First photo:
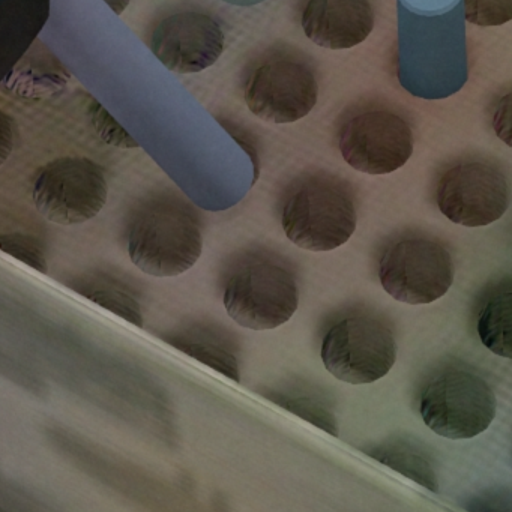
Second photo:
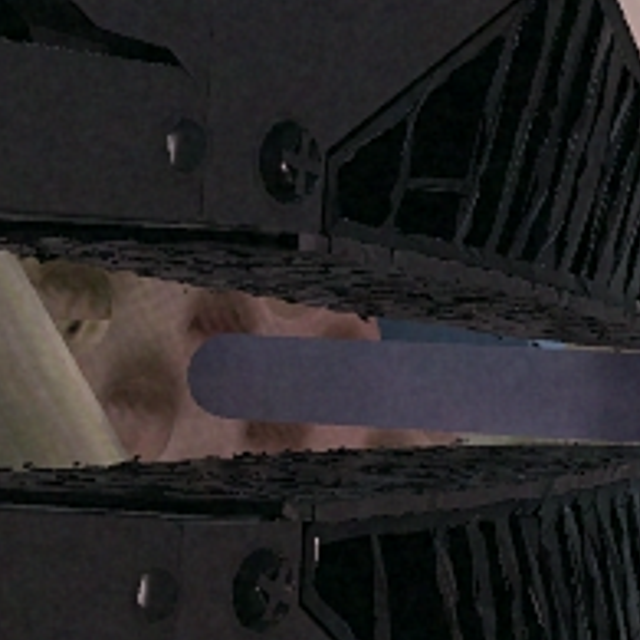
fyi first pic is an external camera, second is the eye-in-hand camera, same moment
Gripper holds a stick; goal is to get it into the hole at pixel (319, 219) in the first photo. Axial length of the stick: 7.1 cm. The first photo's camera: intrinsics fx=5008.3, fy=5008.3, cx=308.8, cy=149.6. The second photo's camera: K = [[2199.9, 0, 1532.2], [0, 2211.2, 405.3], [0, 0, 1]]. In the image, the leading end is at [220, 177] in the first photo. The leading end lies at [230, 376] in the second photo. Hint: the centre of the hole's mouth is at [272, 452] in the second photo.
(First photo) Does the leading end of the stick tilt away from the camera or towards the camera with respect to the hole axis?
Away
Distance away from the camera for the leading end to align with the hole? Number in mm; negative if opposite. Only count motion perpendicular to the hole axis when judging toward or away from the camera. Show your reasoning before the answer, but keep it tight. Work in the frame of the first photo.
The first photo: leading end at [220, 177], hole at [319, 219]
The second photo: leading end at [230, 376], hole at [272, 452]
Let g be the gap along the axis, d the offset away from the first photo's camera, and s the offset to the right in the first photo
s ≈ -11.3 mm
In the first photo it looks 5.7 mm out along the axis: 0.51 g + 0.86 d + 0.02 s = 5.7
In the second photo it looks -4.3 mm out along the axis: 0.78 g + 0.12 d + 0.62 s = -4.3
Solving: g = 2.7 mm, d = 5.3 mm
Final answer: -5.3
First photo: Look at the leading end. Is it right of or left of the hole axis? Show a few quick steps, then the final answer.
Leading end at [220, 177], hole at [319, 219]
Gap along the axis ≈ 2.6 mm
Pushed straight in, it lands at [221, 189]
Its miss has a component of 95.2 px left
Scale that way ≈ 8.46 px/mm
Offset = 95.2 / 8.46 = 11.3 mm
Final answer: Left
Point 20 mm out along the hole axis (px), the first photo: [312, 129]
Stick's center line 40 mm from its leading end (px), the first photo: [86, 35]
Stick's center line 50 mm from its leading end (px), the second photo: [560, 393]
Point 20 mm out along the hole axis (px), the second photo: [444, 462]
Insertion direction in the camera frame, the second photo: [-0.99, -0.05, 0.16]
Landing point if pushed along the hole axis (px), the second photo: [207, 374]
